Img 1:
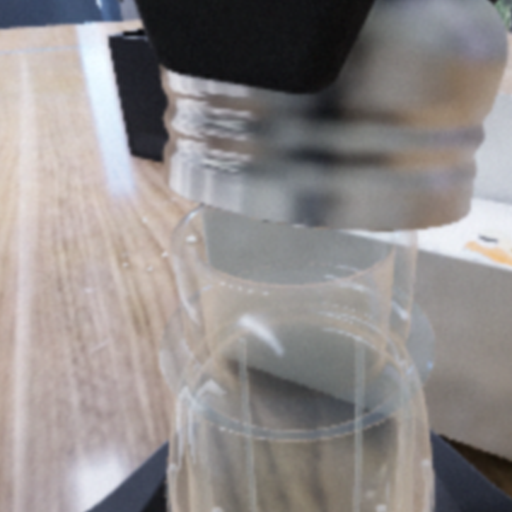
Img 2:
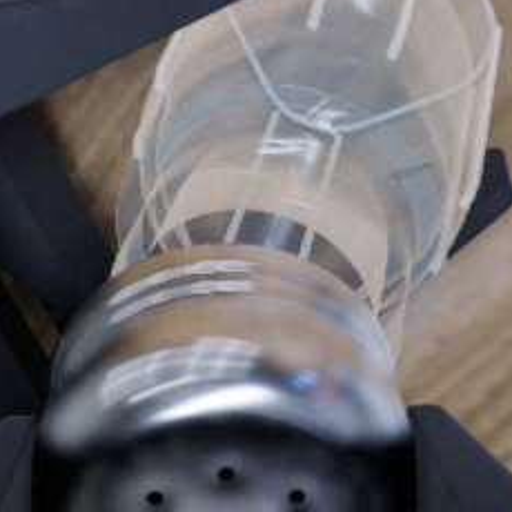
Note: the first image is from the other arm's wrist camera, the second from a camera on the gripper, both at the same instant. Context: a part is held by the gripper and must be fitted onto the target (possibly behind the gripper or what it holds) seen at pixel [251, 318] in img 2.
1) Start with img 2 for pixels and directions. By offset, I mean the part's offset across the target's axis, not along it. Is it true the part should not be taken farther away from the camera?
Yes
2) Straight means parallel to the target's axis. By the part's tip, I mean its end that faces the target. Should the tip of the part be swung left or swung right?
It should be swung right.
